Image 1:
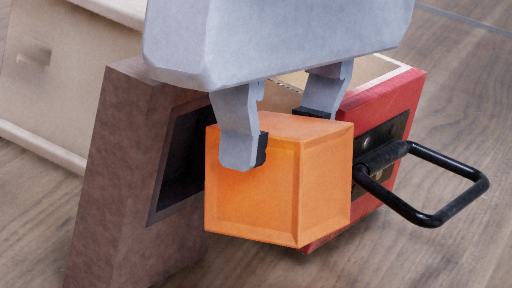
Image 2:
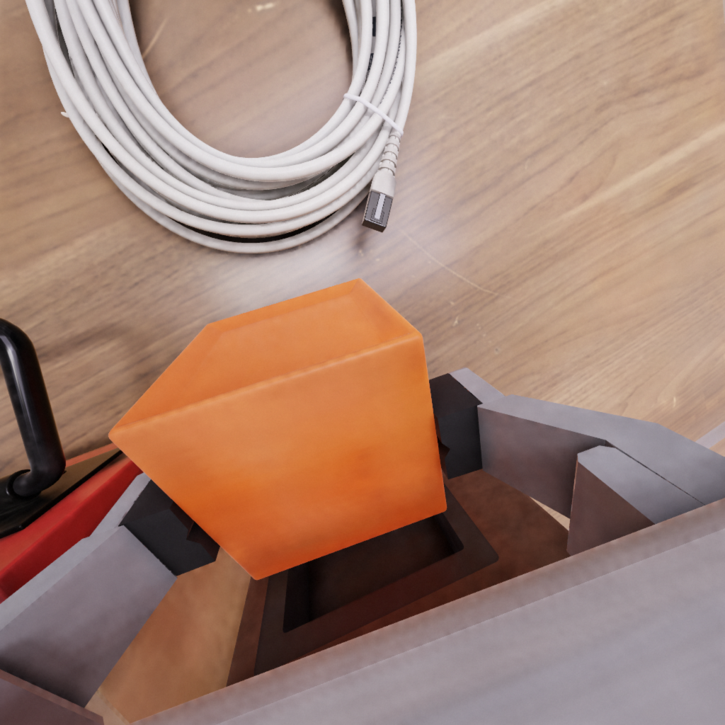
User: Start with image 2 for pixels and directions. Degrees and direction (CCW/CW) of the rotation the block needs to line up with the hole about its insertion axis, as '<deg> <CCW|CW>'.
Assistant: 3 CCW
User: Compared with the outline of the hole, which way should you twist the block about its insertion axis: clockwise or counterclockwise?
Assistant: Twist it counterclockwise.
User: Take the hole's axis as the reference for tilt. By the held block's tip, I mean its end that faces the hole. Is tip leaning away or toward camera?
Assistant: away
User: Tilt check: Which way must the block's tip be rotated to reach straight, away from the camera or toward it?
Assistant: The tip must be rotated 15° toward the camera.
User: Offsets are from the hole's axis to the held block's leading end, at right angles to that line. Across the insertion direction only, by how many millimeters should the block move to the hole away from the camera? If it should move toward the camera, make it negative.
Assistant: +1.1 mm
